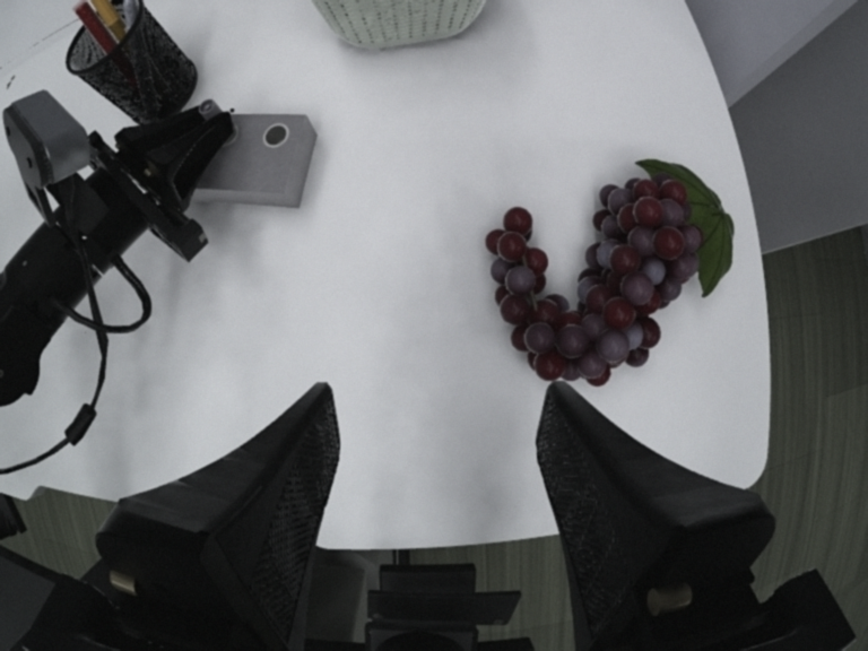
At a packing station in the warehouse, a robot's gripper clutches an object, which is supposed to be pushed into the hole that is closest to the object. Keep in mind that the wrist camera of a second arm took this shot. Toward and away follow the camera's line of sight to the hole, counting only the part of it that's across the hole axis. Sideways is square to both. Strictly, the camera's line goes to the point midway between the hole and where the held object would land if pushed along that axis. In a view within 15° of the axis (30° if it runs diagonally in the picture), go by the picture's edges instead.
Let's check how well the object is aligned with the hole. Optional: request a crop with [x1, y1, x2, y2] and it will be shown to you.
[160, 70, 280, 190]
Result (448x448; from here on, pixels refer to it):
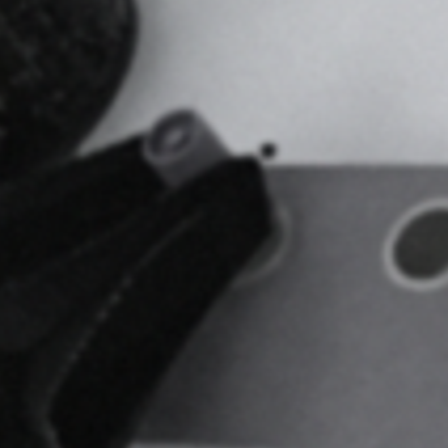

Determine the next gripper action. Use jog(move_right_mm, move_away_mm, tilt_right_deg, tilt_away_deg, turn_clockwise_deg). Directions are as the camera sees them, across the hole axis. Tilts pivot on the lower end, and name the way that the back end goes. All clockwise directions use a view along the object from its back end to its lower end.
jog(-2.4, 0.2, -2, 1, 0)

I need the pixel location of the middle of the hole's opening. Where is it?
x=247, y=241

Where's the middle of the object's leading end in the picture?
x=246, y=223

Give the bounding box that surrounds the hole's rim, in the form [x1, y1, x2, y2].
[213, 207, 283, 277]

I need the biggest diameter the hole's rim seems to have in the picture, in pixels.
81 px

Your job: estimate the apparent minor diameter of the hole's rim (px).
57 px

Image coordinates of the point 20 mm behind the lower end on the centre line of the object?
x=206, y=176

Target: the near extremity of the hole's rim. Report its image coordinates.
x=267, y=263

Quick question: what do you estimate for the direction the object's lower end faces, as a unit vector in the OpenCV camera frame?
[-0.03, 0.06, 1.00]

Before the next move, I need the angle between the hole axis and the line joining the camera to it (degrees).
40.0°

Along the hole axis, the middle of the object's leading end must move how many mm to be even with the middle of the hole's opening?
5.0 mm

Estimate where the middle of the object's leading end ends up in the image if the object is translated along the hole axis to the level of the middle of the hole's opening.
x=256, y=234
